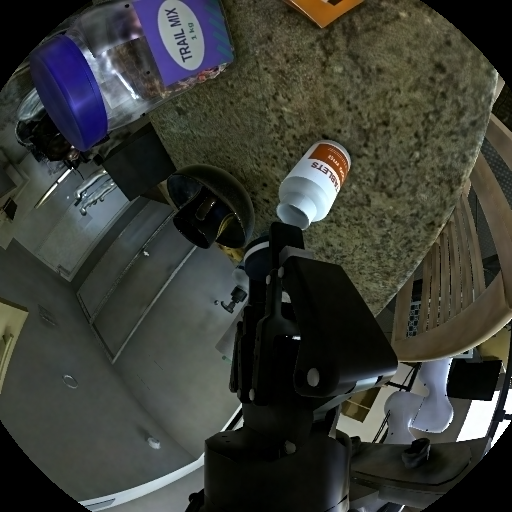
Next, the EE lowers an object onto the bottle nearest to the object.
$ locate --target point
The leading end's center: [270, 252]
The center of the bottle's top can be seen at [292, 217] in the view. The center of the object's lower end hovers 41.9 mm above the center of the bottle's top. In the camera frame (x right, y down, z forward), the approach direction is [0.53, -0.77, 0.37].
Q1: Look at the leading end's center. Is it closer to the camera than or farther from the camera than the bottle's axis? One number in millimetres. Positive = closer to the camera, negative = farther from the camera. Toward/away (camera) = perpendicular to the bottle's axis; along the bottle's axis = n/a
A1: 7.1
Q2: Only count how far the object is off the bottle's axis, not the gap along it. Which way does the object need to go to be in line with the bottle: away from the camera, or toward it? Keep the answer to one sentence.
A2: It needs to go away from the camera.
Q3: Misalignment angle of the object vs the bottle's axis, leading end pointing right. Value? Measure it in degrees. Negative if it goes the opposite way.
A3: -34
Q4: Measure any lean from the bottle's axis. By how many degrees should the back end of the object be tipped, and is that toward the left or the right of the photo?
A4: 34°, toward the left.
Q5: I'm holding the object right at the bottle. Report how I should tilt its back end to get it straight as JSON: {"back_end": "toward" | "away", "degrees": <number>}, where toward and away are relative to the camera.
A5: {"back_end": "away", "degrees": 19}
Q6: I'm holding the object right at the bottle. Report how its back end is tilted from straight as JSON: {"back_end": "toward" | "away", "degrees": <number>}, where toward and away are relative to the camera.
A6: {"back_end": "toward", "degrees": 19}
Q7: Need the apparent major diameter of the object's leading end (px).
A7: 54
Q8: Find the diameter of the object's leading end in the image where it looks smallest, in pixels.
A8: 32
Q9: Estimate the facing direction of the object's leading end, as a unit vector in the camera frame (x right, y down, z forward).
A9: [-0.10, -0.82, 0.57]
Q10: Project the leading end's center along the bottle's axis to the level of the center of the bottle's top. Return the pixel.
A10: [295, 213]
